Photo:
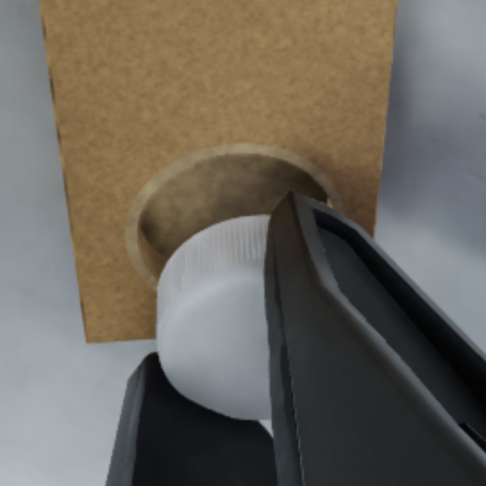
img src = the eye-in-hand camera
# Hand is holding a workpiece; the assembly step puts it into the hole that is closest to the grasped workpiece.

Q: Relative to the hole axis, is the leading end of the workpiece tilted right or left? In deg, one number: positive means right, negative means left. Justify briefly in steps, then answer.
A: Leading end at [260, 295]
10 mm back along its center line: [263, 345]
If it were straight, that would be at [267, 346]
The difference has a component of 3.9 px left
At about 7.59 px/mm, that's 3.9 / 7.59 = 0.5 mm
Its rear end leans asin(0.5 / 10) = 3° that way, so its leading end points right
Answer: +3
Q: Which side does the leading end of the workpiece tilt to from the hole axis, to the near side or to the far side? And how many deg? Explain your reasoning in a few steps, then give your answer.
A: If it were straight, the workpiece would be seen about 43° from end-on
It's seen about 41° from end-on
Its rear end leans 43 - 41 = 2° to the near side, so its leading end points to the far side
Answer: 2° to the far side
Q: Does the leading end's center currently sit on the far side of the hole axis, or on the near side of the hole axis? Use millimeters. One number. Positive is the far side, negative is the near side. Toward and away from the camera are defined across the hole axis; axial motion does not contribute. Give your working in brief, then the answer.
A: Leading end at [260, 295], hole at [237, 234]
Gap along the axis ≈ 12.1 mm
Pushed straight in, it lands at [251, 239]
Its miss has a component of 7.5 px to the far side
Scale that way ≈ 5.19 px/mm
Offset = 7.5 / 5.19 = 1.4 mm
Answer: +1.4
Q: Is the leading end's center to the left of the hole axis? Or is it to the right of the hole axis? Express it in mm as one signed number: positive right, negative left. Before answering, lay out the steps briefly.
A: Leading end at [260, 295], hole at [237, 234]
Gap along the axis ≈ 12.1 mm
Pushed straight in, it lands at [251, 239]
Its miss has a component of 13.2 px right
Scale that way ≈ 6.83 px/mm
Offset = 13.2 / 6.83 = 1.9 mm
Answer: +1.9
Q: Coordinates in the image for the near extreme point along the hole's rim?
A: [225, 154]
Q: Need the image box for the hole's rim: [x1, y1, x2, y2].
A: [137, 153, 334, 305]
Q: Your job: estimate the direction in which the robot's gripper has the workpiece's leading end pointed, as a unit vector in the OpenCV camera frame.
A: [-0.10, -0.62, 0.78]
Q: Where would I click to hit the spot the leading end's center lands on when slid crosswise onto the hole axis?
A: [245, 289]
